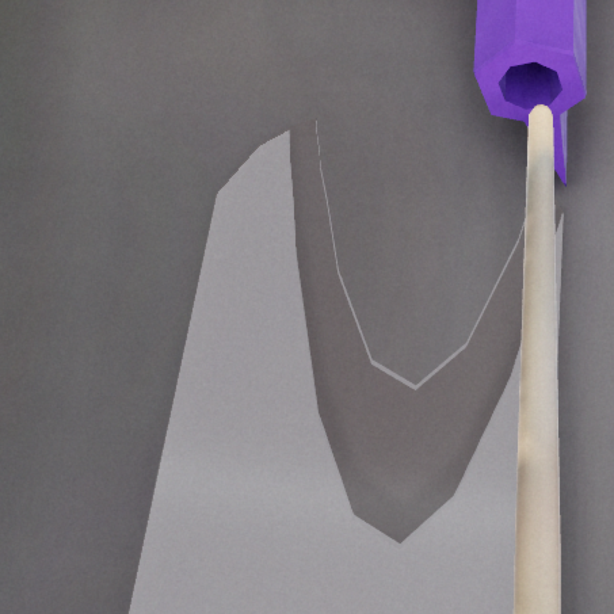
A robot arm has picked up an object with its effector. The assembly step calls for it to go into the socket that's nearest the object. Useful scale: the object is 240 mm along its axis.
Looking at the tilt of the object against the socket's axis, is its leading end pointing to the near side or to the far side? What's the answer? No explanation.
near side
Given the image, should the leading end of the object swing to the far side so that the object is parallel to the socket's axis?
yes
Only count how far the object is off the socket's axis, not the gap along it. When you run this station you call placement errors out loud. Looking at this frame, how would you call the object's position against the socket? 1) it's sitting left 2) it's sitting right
2
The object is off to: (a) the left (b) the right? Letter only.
b
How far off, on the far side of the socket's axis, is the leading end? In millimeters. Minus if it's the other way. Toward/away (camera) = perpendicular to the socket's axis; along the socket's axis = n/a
-2.0
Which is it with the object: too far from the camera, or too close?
Too close to the camera, 2.0 mm.
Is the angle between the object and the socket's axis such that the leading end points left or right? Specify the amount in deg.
1 degree left
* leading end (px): [540, 109]
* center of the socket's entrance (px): [530, 86]
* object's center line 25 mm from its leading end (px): [539, 273]
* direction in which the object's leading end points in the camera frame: [0.02, -0.94, 0.35]
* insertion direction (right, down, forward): [0.03, -0.92, 0.39]
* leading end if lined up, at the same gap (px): [529, 120]
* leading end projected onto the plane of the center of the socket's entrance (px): [541, 75]
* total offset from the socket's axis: 2.5 mm
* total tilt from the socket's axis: 3 degrees
